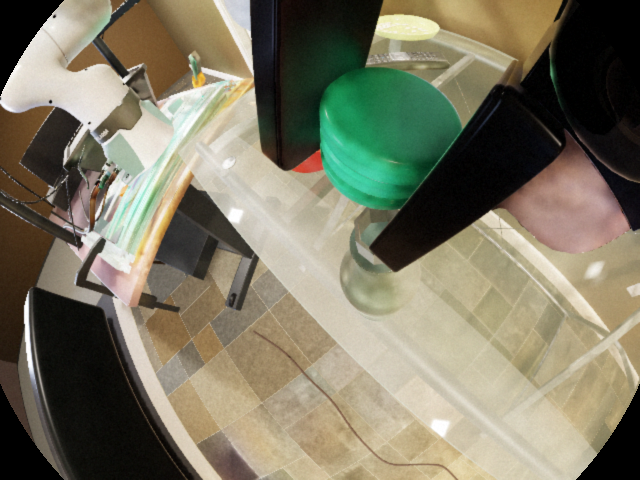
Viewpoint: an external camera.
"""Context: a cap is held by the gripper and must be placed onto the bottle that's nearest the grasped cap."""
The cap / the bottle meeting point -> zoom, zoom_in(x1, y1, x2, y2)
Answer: zoom_in(280, 50, 540, 310)
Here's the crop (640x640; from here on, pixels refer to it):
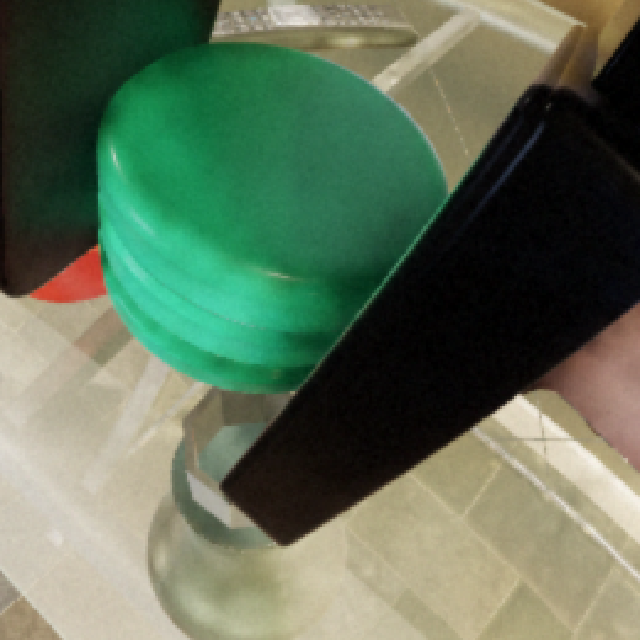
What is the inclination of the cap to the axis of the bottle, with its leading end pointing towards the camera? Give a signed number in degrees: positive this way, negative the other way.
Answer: -6
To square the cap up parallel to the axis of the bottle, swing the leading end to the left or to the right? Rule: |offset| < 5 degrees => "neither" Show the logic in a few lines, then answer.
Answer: Leading end at (246,262)
10 mm back along its center line: (270,189)
If it were straight, that would be at (241,177)
The difference has a component of 28.1 px to the right
At about 13.38 px/mm, that's 28.1 / 13.38 = 2.1 mm
Its top leans asin(2.1 / 10) = 12° that way, so its leading end points to the left
Final answer: Right
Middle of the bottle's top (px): (250,437)
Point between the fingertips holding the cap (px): (181,327)
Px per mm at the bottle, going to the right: 7.0
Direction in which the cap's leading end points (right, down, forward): [0.03, 0.25, 0.97]
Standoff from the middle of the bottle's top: 36.6 mm
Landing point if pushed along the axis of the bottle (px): (248,437)
